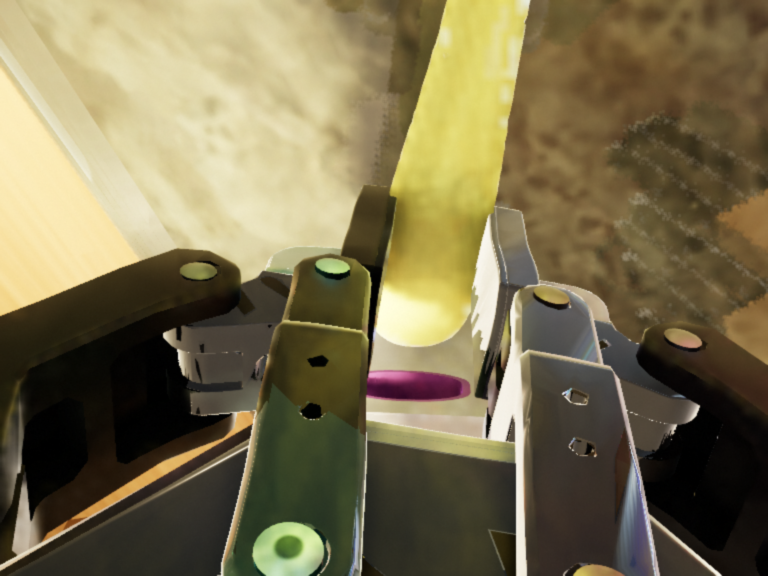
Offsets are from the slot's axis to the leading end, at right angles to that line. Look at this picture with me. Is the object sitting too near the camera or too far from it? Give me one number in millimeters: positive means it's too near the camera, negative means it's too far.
+3.4 mm
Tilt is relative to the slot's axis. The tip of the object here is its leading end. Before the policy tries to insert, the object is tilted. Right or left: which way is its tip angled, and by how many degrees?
Left, 3 degrees
